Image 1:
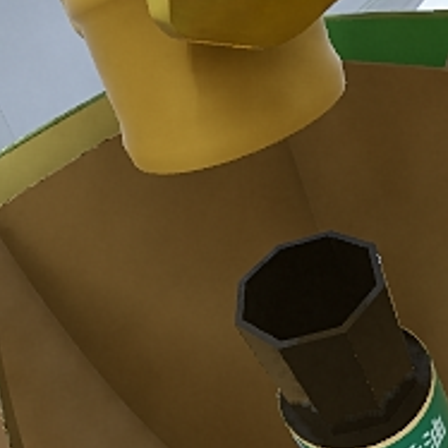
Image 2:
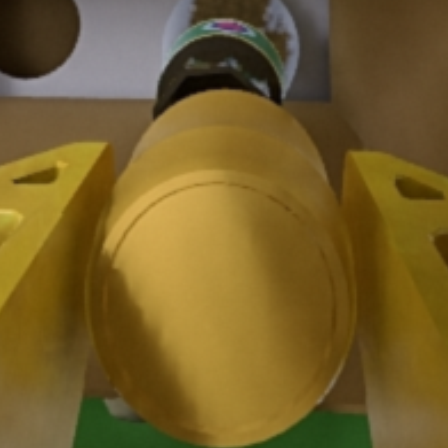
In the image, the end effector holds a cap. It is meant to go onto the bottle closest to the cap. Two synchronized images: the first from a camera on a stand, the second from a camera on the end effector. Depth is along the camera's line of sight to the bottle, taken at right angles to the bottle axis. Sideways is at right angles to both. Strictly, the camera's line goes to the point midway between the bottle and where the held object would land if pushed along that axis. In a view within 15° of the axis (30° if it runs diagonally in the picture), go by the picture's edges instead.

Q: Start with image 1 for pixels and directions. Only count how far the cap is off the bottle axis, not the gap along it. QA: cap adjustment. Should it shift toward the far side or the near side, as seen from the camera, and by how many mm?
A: Near side, 4.6 mm

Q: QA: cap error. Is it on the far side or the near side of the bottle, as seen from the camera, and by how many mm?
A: Far side, 4.6 mm

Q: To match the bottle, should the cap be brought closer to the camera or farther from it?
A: Closer
